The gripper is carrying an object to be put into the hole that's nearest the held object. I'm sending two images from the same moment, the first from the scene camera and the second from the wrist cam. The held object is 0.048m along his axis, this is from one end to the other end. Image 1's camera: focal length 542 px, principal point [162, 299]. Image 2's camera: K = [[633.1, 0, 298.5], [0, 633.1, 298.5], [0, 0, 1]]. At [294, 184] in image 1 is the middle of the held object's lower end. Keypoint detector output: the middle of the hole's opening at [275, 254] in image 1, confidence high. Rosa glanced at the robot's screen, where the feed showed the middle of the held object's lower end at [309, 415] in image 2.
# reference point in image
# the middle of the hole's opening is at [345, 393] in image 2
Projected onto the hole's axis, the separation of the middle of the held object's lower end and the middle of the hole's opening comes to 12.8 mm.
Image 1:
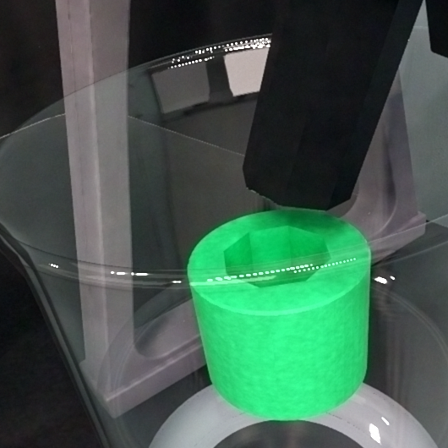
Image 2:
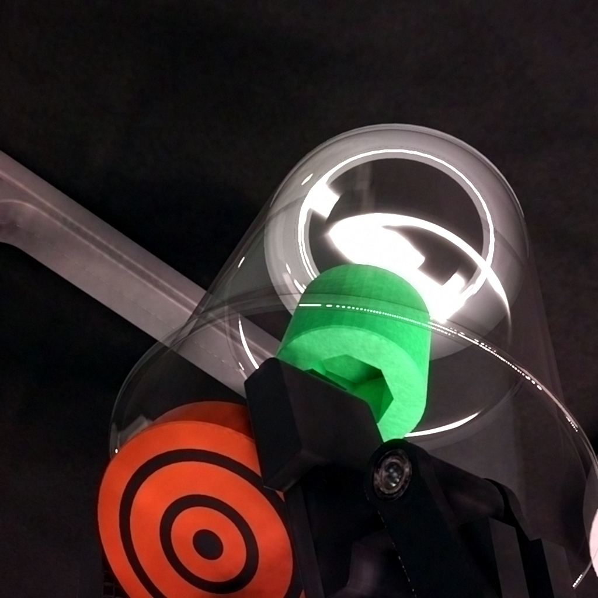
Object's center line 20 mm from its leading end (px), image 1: [325, 79]
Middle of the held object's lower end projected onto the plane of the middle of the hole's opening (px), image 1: [297, 239]
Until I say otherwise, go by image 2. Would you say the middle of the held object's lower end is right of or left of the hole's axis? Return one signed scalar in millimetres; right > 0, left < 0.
-6.3
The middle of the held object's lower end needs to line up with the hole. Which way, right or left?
Right
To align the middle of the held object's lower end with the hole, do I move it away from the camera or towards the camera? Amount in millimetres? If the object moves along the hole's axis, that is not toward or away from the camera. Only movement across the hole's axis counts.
2.0 mm away
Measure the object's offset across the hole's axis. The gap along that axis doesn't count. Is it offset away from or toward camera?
Toward
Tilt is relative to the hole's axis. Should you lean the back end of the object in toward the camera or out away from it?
away
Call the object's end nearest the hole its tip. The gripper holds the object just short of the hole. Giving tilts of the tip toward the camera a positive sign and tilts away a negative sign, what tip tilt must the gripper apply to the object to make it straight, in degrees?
+15°
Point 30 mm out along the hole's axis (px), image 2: [321, 491]
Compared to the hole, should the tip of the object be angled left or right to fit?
Left.
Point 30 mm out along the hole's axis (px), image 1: [261, 110]
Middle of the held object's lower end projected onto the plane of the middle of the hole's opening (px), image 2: [320, 378]
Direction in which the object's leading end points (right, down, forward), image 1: [-0.12, 0.78, 0.62]
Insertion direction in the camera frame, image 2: [0.21, -0.51, 0.84]
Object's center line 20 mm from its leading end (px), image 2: [276, 457]
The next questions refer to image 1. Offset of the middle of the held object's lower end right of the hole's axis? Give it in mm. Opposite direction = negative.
4.8
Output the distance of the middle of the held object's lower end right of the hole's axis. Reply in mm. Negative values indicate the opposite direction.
4.8
